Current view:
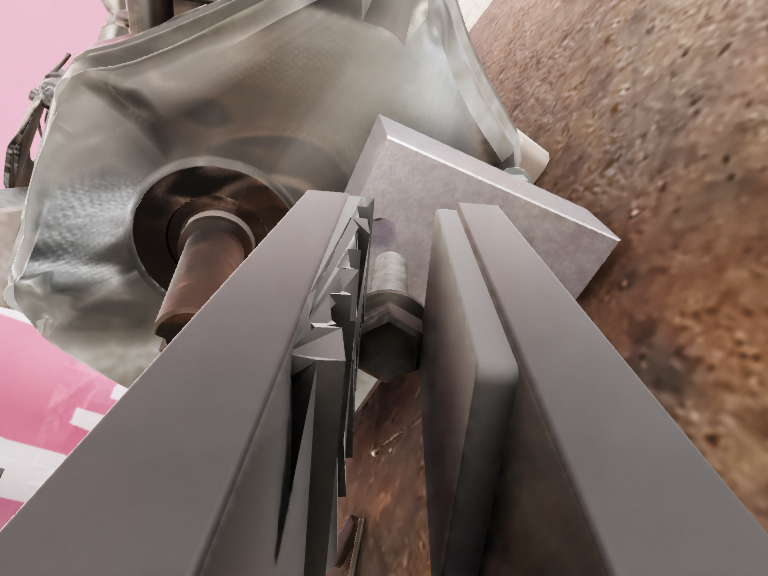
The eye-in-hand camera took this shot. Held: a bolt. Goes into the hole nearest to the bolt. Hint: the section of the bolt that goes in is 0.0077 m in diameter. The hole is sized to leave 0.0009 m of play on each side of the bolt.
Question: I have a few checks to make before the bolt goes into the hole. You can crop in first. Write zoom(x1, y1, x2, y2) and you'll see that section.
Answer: zoom(260, 160, 500, 400)
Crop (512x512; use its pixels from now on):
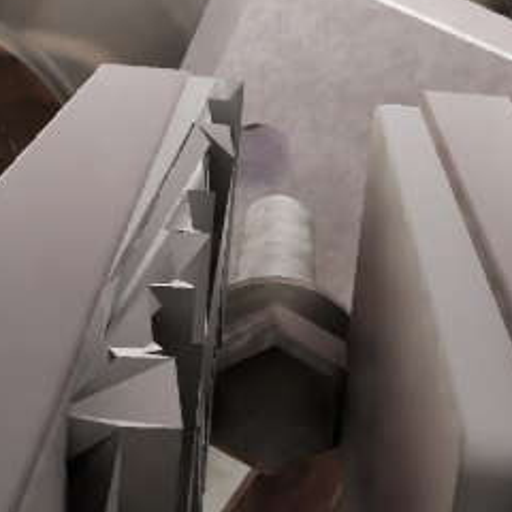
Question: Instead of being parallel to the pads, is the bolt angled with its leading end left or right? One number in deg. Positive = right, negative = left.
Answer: 0
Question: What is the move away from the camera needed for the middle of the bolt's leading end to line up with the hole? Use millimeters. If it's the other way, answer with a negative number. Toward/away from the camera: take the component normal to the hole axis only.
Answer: 3.0
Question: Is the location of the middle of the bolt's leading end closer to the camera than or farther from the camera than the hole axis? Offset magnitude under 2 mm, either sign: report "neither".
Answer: Closer
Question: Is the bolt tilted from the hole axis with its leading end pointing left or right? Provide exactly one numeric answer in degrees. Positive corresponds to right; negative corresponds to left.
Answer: 5
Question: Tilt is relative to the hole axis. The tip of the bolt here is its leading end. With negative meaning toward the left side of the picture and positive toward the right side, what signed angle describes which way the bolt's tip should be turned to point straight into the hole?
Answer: -5°
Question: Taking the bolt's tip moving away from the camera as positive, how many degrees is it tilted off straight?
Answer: 9°
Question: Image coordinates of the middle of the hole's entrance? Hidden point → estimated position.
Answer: x=257, y=158
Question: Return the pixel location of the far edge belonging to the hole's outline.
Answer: x=264, y=190
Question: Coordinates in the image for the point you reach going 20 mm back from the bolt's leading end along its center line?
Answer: x=274, y=310
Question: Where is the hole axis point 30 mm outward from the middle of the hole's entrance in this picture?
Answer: x=284, y=284
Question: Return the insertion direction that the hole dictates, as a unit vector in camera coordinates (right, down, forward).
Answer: [-0.10, -0.52, 0.85]
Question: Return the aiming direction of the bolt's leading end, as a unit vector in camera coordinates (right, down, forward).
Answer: [0.02, -0.40, 0.92]
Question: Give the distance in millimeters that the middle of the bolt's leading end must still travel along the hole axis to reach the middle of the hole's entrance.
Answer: 24.0 mm
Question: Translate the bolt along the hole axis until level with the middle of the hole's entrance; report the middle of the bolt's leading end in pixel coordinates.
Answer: x=256, y=136
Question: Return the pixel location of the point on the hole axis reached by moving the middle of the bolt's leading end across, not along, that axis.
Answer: x=278, y=254
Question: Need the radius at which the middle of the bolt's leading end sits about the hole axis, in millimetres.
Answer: 3.1
